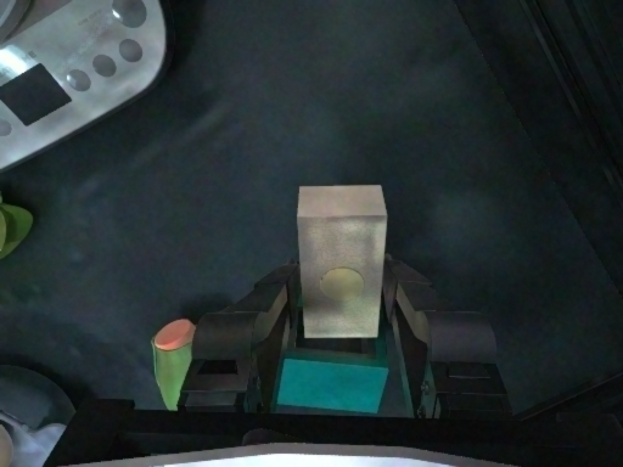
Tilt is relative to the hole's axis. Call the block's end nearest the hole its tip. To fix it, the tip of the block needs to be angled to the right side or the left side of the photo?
It needs to be angled to the left side.
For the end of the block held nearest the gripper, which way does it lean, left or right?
left
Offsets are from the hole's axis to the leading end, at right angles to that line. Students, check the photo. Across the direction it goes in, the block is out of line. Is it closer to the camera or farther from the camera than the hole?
Farther
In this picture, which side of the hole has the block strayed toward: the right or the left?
It has strayed toward the right.
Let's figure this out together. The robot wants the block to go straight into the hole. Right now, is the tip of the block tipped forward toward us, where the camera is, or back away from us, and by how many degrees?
Back away from us, 2 degrees.
